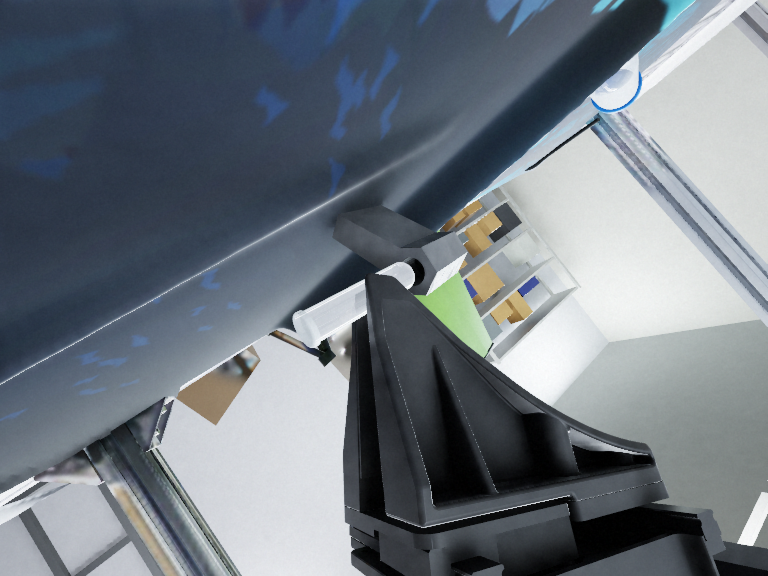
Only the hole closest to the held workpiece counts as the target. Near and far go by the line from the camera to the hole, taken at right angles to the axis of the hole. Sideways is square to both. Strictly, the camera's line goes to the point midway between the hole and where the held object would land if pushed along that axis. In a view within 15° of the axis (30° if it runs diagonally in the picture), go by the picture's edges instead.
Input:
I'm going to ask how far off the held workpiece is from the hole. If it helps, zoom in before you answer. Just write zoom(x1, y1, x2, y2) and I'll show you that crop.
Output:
zoom(310, 220, 450, 360)
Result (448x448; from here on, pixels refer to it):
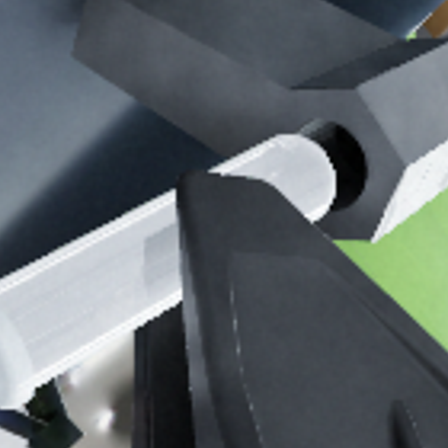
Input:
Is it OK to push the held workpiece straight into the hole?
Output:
Not yet. Swing the held workpiece's back end 19 degrees to the near side, pivoting on its leading end. Then push it straight in.
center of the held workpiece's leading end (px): (318, 165)
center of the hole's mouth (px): (323, 166)
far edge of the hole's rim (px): (288, 186)
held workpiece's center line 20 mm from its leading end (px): (209, 226)
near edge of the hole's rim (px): (359, 145)
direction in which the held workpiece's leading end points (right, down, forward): [0.72, -0.41, 0.56]
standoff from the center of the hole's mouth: 0.0013 m
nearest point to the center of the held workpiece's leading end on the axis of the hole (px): (319, 168)
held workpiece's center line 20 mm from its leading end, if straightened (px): (242, 208)
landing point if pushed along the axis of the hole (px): (322, 162)
